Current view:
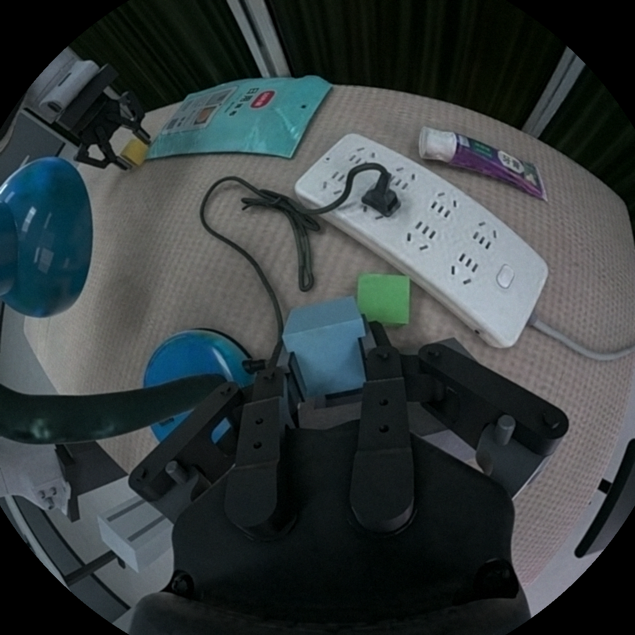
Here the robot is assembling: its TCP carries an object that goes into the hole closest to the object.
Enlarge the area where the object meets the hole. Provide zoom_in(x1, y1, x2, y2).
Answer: zoom_in(260, 260, 480, 480)
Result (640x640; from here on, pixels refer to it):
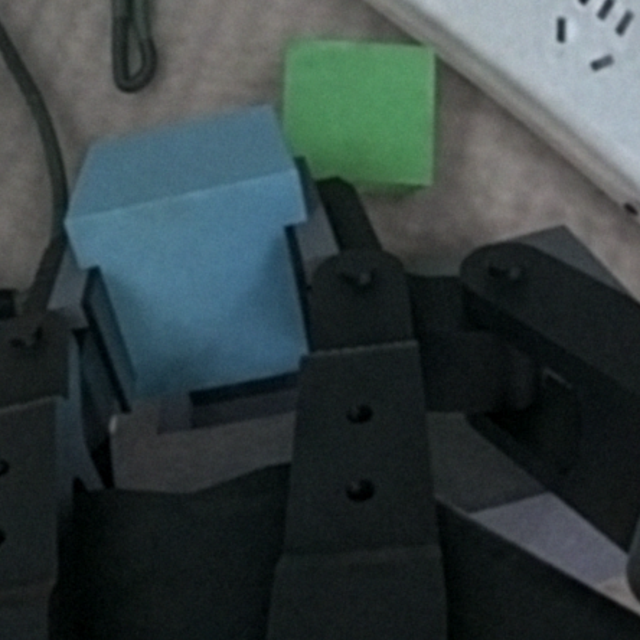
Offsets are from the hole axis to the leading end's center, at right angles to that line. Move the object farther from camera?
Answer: Yes
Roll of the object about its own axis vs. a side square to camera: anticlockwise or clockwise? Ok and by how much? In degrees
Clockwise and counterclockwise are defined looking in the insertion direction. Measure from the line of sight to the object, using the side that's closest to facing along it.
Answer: Clockwise, 5°
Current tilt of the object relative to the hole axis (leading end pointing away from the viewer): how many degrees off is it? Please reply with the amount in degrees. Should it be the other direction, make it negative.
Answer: 4
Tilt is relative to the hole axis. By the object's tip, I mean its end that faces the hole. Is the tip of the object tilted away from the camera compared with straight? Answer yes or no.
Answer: yes
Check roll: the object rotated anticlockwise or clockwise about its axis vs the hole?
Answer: Anticlockwise
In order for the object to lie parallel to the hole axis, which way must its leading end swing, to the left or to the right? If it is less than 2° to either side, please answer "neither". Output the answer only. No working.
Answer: neither
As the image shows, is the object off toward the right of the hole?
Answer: No
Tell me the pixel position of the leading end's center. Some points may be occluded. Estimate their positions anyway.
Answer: (224, 327)
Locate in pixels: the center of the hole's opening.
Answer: (251, 364)
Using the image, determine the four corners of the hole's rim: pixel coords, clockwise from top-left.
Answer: (170, 335), (330, 303), (354, 399), (156, 435)
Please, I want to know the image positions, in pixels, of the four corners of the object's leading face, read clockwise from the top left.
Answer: (138, 297), (303, 263), (332, 363), (128, 402)
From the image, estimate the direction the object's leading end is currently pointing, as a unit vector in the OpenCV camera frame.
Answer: [0.23, 0.90, 0.36]
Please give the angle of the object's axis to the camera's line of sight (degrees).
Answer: 56°
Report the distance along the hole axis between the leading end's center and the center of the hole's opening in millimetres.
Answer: 14.7 mm
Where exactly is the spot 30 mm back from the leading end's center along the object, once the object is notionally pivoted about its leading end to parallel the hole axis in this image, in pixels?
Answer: (185, 180)
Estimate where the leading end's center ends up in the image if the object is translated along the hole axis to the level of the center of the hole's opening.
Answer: (241, 389)
